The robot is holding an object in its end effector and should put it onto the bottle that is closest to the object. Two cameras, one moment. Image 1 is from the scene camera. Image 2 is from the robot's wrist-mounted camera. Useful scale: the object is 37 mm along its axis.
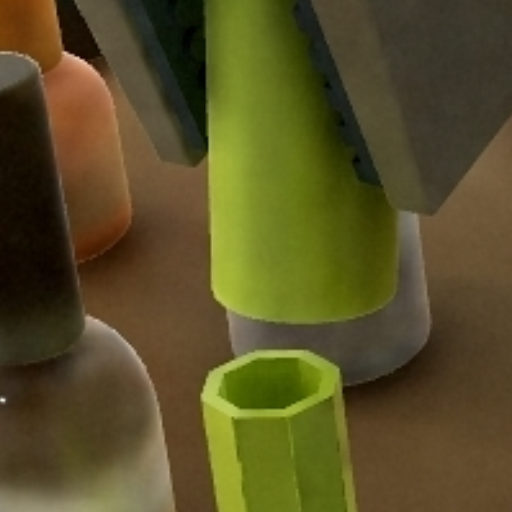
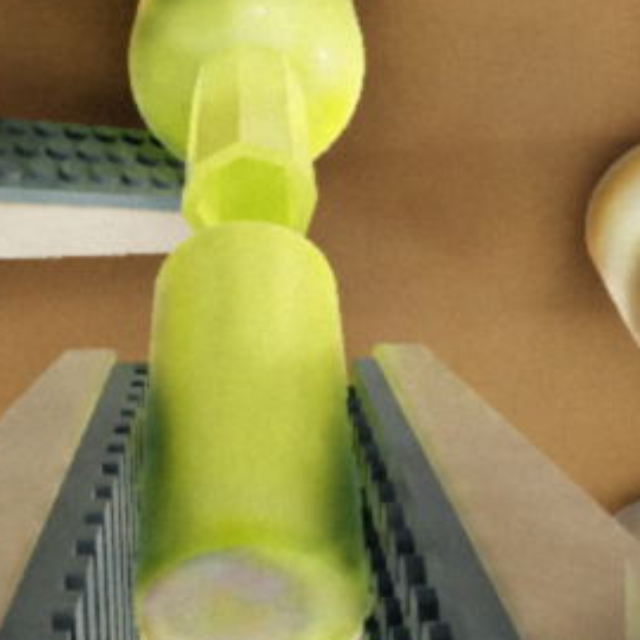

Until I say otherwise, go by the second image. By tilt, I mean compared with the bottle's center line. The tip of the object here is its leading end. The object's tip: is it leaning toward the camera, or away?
toward

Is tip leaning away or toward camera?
toward

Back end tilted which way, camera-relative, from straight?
Away from the camera.

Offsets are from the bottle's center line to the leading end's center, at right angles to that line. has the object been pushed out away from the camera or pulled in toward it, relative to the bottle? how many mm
pushed out away from the camera, 5.8 mm
